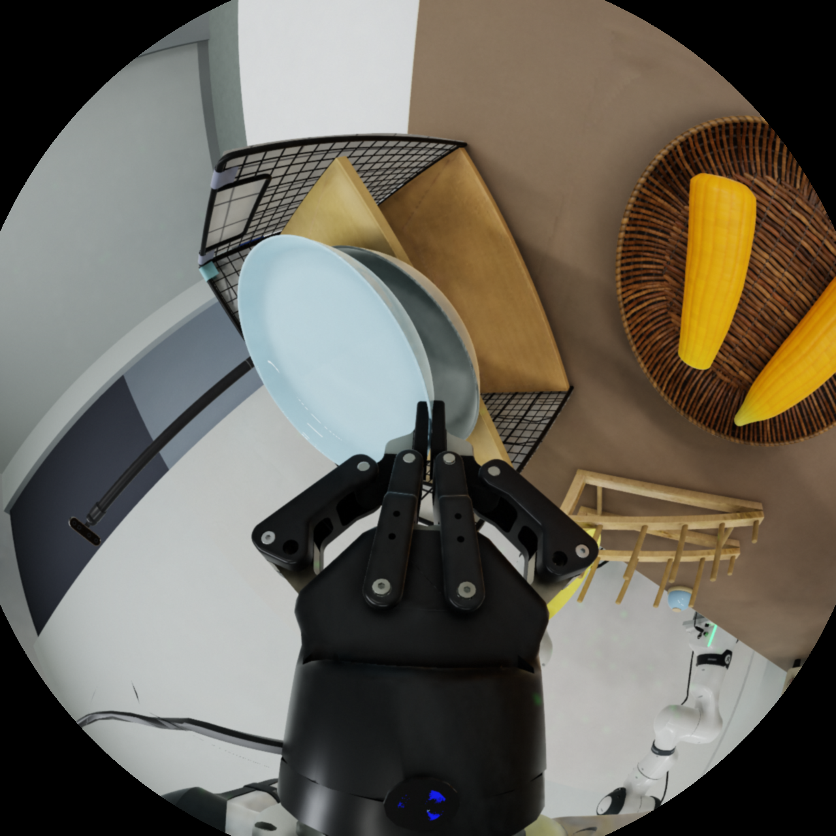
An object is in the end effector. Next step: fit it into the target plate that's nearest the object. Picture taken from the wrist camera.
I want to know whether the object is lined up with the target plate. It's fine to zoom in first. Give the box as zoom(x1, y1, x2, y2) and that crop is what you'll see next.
zoom(140, 90, 660, 610)
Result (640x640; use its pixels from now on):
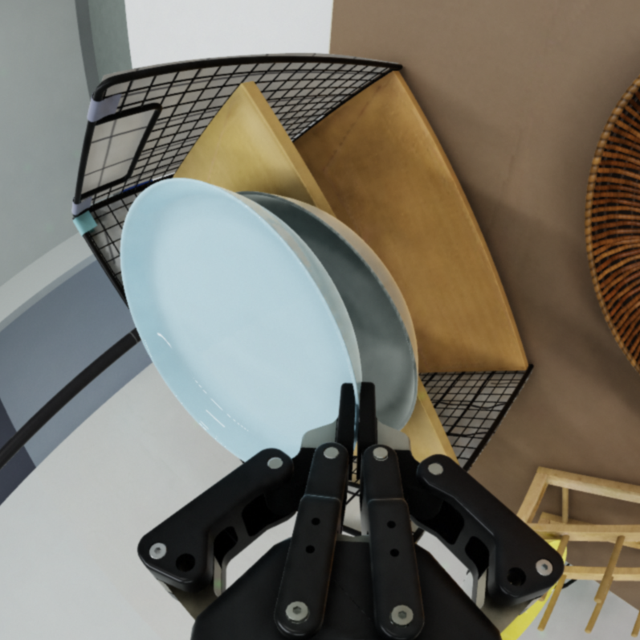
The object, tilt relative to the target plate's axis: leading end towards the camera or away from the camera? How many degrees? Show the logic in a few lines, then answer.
If it were straight, the object would be seen about 65° from end-on
It's seen about 58° from end-on
Its tail end leans 65 - 58 = 7° towards the camera, so its leading end points away from the camera
Final answer: away, 7°
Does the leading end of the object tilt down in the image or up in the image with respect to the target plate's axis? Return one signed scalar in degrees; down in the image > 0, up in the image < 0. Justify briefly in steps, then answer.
Leading end at (241, 331)
20 mm back along its center line: (215, 348)
If it were straight, that would be at (215, 351)
The difference has a component of 2.1 px up in the image
At about 1.83 px/mm, that's 2.1 / 1.83 = 1.1 mm
Its tail end leans asin(1.1 / 20) = 3° that way, so its leading end points down in the image
Final answer: 3
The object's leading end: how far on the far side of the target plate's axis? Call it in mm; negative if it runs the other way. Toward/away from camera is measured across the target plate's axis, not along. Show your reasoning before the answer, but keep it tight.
Leading end at (241, 331), target plate at (286, 333)
Gap along the axis ≈ 27.5 mm
Pushed straight in, it lands at (274, 305)
Its miss has a component of 8.1 px towards the camera
Scale that way ≈ 0.83 px/mm
Offset = 8.1 / 0.83 = 9.8 mm
Final answer: -9.8
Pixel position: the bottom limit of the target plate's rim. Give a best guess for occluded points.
(370, 440)
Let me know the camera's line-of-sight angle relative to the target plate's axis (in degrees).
60°
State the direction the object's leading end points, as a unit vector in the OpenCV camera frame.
[0.56, -0.57, 0.60]
